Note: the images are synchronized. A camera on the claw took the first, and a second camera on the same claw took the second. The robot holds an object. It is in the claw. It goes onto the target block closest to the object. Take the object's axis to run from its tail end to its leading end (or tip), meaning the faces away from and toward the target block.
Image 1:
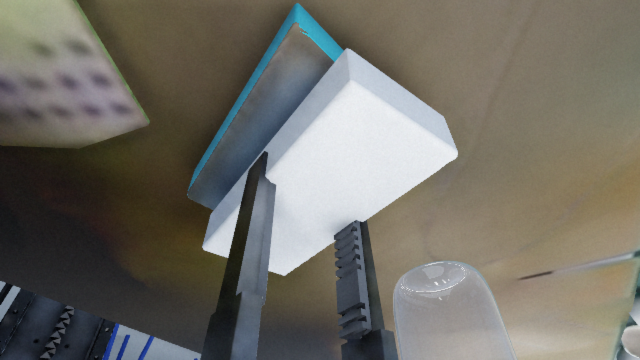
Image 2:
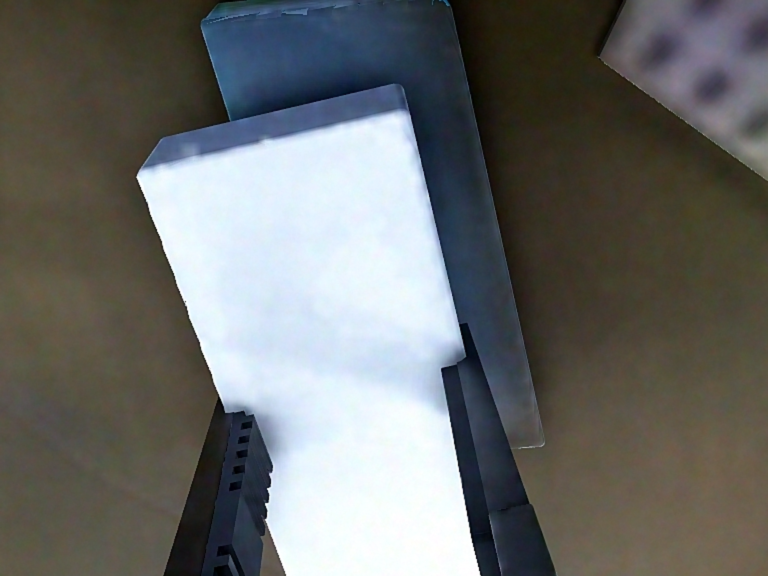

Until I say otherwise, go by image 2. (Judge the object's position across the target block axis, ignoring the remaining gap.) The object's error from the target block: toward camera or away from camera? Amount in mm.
Away from camera, 14.7 mm.
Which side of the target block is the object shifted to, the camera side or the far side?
The far side, 14.7 mm.
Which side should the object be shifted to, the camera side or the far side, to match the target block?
The camera side, 14.7 mm.
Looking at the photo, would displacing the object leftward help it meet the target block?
No
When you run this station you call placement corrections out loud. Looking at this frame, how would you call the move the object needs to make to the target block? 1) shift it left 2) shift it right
2
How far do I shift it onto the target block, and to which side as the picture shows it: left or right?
10.2 mm to the right
